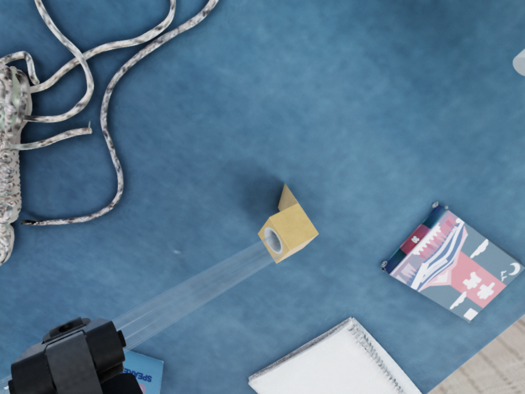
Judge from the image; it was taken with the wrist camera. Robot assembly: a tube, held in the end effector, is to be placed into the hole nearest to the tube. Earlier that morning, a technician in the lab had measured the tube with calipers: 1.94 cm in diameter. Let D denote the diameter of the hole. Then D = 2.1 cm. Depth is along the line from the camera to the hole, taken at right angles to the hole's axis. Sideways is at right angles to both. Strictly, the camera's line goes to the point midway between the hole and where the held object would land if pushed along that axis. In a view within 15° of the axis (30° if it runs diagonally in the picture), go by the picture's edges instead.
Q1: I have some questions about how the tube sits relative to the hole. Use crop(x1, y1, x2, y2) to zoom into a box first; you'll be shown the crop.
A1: crop(200, 180, 320, 300)
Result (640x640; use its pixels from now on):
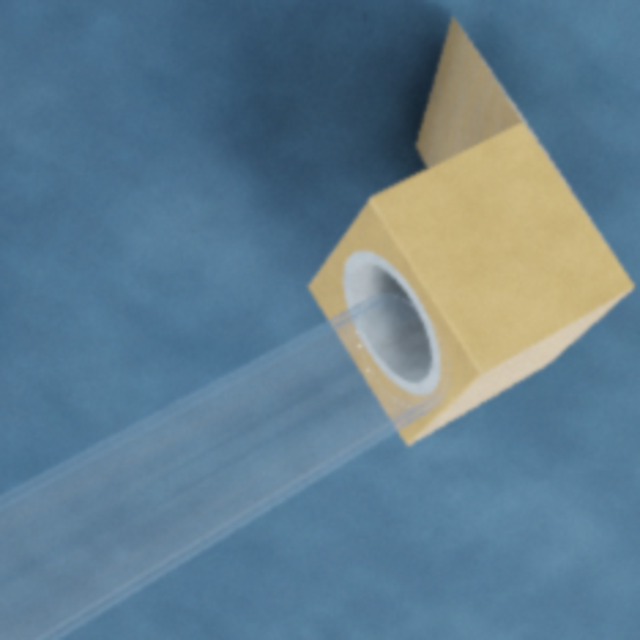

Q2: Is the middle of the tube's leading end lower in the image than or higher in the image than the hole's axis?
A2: lower

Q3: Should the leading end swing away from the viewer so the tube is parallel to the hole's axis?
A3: no

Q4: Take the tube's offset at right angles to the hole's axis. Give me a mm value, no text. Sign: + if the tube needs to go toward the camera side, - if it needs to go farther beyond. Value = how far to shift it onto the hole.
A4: -9.0

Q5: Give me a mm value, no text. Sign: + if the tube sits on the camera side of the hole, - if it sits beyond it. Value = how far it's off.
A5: 9.0
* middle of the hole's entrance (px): (390, 323)
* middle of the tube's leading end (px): (404, 351)
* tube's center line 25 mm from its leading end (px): (289, 417)
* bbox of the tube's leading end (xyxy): [358, 292, 452, 409]
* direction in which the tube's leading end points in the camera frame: [0.69, -0.28, 0.66]
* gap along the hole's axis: 4.7 mm
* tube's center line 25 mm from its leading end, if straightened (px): (271, 424)
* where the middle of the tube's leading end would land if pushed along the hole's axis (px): (427, 338)
